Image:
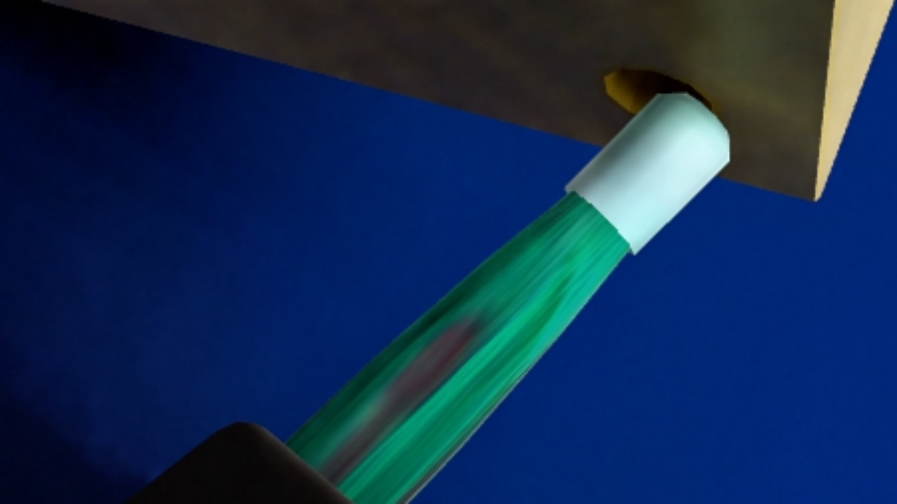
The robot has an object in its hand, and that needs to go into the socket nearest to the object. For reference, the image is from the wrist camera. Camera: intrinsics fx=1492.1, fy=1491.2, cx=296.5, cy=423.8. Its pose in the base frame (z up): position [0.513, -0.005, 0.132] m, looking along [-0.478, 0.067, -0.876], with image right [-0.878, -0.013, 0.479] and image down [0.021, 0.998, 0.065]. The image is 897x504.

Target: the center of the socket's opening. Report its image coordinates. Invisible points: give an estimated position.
x=658, y=98
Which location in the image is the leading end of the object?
x=706, y=114
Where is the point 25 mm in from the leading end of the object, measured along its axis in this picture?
x=388, y=429
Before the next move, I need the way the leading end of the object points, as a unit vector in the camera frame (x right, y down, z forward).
[0.70, -0.70, -0.10]
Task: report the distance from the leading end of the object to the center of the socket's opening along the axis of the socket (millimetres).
1.9 mm
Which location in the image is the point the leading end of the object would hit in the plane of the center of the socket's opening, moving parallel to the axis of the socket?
x=718, y=83
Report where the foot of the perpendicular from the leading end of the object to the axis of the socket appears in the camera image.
x=646, y=127
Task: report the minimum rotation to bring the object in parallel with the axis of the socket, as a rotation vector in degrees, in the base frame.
[20, -9, 13]
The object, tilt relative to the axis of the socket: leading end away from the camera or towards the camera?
Towards
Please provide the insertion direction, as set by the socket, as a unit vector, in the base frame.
[-0.42, -0.91, 0.00]
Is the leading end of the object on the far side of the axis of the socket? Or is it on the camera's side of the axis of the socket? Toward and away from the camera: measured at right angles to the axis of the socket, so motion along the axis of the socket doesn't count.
Camera's side
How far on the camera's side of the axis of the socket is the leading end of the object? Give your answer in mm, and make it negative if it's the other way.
4.4
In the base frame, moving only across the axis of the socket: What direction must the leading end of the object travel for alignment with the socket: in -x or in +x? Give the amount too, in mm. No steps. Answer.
-x, 0.3 mm
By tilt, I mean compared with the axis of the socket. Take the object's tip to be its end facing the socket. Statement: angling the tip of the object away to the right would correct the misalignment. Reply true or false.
false
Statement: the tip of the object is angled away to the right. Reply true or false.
true
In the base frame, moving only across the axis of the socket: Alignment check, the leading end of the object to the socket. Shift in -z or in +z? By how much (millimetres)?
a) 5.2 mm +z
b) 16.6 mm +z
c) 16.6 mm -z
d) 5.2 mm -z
d
